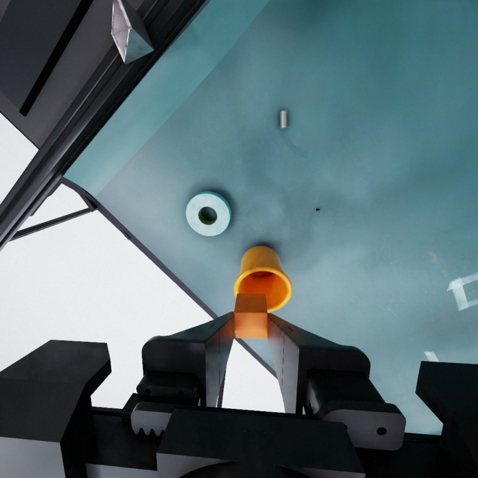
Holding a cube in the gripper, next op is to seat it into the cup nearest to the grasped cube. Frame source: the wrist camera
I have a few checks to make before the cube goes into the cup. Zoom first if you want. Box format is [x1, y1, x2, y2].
[200, 240, 330, 370]
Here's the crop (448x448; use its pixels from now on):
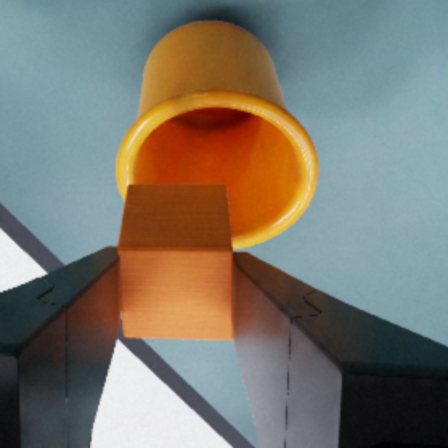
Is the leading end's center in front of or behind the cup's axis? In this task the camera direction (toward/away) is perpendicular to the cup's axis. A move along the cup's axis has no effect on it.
In front
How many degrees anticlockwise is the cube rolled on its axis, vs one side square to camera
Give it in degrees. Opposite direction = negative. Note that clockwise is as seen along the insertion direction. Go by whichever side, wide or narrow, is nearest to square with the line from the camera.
3.5
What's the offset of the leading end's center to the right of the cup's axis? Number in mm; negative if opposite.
-10.9
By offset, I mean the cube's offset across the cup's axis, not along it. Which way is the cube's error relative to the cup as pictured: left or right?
Left
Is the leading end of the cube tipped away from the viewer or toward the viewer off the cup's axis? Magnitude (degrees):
7.6 degrees away
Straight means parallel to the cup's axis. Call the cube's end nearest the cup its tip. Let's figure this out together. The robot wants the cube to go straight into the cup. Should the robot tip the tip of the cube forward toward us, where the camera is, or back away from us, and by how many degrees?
Forward toward us, 7.6 degrees.
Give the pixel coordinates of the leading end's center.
(178, 224)
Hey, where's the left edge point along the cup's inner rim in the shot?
(130, 180)
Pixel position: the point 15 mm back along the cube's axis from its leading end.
(177, 264)
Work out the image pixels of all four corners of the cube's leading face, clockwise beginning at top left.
(127, 182), (227, 182), (228, 265), (132, 263)
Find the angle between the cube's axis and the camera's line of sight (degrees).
37.2
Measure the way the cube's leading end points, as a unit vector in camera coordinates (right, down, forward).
[0.09, -0.30, 0.95]
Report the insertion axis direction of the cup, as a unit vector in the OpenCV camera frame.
[0.07, -0.42, 0.90]
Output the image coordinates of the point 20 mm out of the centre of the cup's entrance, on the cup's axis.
(219, 230)
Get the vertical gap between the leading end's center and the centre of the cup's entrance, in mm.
22.8
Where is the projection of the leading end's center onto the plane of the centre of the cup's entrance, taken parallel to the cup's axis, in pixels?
(178, 166)
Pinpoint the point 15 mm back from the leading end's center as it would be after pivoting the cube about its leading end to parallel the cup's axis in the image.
(178, 271)
